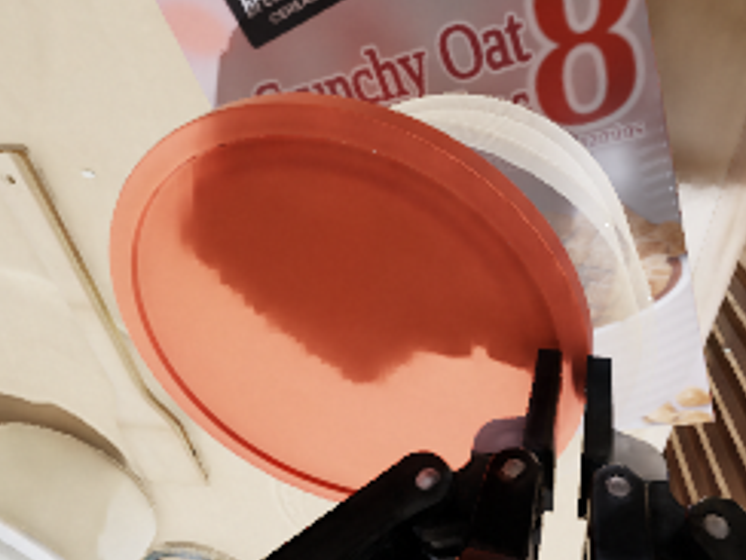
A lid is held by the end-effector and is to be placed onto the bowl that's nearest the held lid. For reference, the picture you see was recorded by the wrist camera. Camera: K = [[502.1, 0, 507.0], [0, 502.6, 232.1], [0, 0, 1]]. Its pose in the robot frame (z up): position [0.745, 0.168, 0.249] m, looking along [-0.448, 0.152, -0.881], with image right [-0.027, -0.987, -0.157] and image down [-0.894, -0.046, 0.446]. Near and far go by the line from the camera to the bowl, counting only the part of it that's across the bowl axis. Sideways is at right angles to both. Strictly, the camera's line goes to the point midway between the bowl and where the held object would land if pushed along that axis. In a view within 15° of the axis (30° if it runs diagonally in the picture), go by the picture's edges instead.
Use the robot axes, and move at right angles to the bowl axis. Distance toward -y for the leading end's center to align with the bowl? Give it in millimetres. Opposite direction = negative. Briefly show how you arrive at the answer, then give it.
Move to the right ≈ 22.6 mm, along [-0.51, -0.86, 0.00]
Move away from the viewer ≈ -9.5 mm, along [-0.86, 0.51, 0.00]
y: 22.6 × -0.86 + -9.5 × 0.51 = -24.3 mm
Final answer: 24.3
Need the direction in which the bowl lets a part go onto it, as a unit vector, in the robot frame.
[0.00, 0.00, -1.00]
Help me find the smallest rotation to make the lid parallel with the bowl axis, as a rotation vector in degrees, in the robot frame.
[1, 0, 0]
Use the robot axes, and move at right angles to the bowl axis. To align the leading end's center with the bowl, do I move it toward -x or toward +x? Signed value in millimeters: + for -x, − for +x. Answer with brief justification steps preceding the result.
Move to the right ≈ 22.6 mm, along [-0.51, -0.86, 0.00]
Move away from the viewer ≈ -9.5 mm, along [-0.86, 0.51, 0.00]
x: 22.6 × -0.51 + -9.5 × -0.86 = -3.4 mm
Final answer: 3.4
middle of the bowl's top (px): (425, 343)
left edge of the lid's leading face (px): (130, 214)
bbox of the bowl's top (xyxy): [214, 123, 655, 494]
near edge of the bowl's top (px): (540, 162)
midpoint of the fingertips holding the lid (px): (574, 376)
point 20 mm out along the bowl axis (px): (405, 386)
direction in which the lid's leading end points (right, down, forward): [0.17, -0.45, 0.88]
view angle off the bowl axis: 43°
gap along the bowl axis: 2.7 mm
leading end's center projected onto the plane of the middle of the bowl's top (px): (355, 330)
